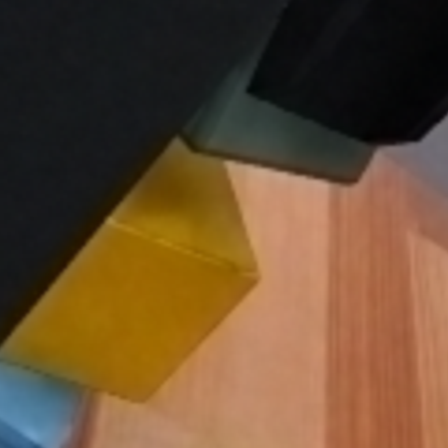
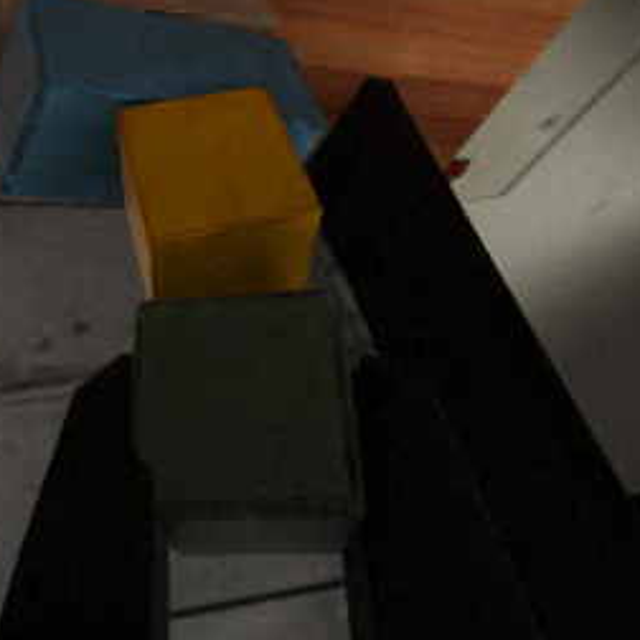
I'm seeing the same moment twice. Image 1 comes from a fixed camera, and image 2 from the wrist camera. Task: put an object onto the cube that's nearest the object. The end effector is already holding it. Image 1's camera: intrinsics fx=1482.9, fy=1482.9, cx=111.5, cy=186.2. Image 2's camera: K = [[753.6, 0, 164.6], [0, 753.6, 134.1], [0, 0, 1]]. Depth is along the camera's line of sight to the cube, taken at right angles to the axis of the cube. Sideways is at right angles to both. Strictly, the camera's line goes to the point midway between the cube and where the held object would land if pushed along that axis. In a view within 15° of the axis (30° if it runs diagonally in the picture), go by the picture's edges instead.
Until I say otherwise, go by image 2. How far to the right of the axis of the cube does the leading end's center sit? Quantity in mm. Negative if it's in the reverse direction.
-0.8

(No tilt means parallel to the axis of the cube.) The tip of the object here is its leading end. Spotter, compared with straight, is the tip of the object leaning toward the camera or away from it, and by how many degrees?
Toward the camera, 2°

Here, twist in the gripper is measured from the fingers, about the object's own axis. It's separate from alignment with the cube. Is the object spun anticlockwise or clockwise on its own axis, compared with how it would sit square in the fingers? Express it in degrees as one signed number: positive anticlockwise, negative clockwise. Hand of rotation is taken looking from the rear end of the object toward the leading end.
8

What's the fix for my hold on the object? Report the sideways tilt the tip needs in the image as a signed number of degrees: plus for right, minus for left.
-15°

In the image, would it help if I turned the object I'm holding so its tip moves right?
No

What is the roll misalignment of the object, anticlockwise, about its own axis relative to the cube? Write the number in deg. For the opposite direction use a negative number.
12

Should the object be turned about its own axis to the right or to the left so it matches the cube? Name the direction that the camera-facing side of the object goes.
right

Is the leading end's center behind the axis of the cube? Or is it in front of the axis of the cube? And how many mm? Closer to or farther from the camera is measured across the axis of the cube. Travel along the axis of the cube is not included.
1.7 mm in front

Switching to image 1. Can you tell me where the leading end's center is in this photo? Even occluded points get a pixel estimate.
[220, 120]

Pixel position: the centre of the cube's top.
[166, 177]

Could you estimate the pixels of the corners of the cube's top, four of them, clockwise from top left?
[67, 77], [223, 145], [267, 280], [97, 214]

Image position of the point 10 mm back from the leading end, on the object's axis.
[254, 56]

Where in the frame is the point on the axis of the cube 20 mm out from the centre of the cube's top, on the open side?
[253, 75]

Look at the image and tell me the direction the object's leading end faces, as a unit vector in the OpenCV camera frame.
[-0.42, 0.84, 0.34]

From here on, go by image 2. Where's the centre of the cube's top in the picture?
[234, 276]

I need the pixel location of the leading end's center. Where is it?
[247, 332]

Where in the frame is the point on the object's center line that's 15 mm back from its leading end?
[251, 432]

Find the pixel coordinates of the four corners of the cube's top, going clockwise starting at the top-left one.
[148, 244], [325, 208], [305, 301], [154, 334]

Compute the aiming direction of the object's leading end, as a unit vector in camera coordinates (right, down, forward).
[0.03, -0.80, 0.60]

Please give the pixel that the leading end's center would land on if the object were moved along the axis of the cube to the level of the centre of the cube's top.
[228, 272]

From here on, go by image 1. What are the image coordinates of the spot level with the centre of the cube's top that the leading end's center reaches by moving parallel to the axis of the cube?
[173, 175]
